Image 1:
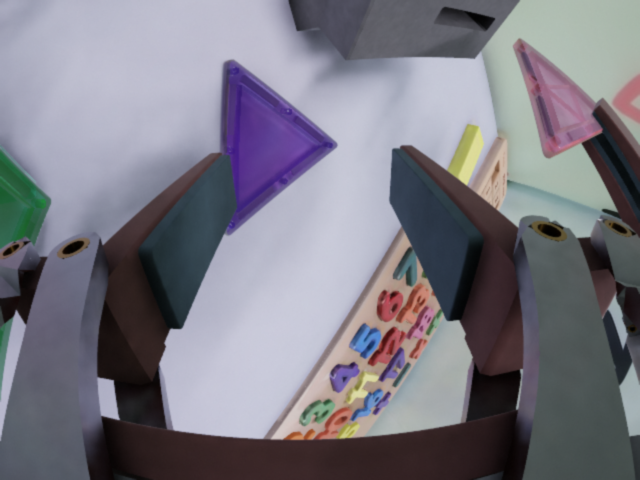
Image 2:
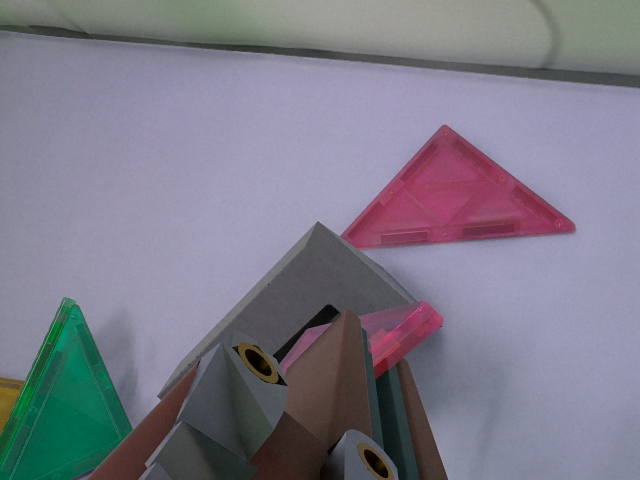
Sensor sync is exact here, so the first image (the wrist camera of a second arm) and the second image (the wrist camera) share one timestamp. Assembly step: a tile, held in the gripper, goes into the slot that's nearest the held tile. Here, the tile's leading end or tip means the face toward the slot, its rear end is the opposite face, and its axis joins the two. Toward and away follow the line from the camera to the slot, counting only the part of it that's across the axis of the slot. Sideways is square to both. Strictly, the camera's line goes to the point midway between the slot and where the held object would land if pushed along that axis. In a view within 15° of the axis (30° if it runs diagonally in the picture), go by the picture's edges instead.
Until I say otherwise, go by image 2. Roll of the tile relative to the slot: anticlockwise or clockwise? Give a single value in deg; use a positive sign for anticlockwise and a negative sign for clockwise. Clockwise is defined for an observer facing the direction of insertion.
-1
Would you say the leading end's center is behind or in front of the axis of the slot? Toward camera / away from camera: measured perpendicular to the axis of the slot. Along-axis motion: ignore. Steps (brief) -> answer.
Image 2: leading end at (314, 335), slot at (299, 348)
Image 1: leading end at (516, 42), slot at (467, 20)
Let g be the gap along the axis, d the offset away from image 2's camera, and s the offset to the right in image 2
s ≈ 2.9 mm
In image 2 it looks -5.3 mm out along the axis: 0.55 g + 0.84 d - 0.01 s = -5.3
In image 1 it looks 21.8 mm out along the axis: 0.87 g - 0.36 d + 0.35 s = 21.8
Solving: g = 16.8 mm, d = -17.2 mm
Final answer: in front
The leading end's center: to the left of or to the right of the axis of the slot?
right
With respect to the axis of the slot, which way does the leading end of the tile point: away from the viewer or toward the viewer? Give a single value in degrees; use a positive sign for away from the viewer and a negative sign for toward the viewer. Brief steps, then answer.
Leading end at (314, 335)
10 mm back along its center line: (307, 352)
If it were straight, that would be at (308, 352)
The difference has a component of 0.3 px toward the viewer
At about 2.96 px/mm, that's 0.3 / 2.96 = 0.1 mm
Its rear end leans asin(0.1 / 10) = 1° that way, so its leading end points away from the viewer
Final answer: +1
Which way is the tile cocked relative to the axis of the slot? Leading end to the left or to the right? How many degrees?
right, 1 degree
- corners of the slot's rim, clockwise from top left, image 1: (443, 6), (495, 18), (485, 31), (432, 23)
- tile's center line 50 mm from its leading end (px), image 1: (588, 131)
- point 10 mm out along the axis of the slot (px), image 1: (482, 34)
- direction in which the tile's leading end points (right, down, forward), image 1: [-0.45, -0.87, 0.22]
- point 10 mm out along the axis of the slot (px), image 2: (293, 365)
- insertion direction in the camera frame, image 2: [0.17, -0.37, 0.92]
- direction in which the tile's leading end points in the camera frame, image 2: [0.17, -0.35, 0.92]
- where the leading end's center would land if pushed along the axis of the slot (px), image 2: (323, 309)
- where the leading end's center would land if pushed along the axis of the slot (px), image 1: (492, 17)
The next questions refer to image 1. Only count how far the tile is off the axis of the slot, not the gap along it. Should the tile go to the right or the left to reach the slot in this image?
The left
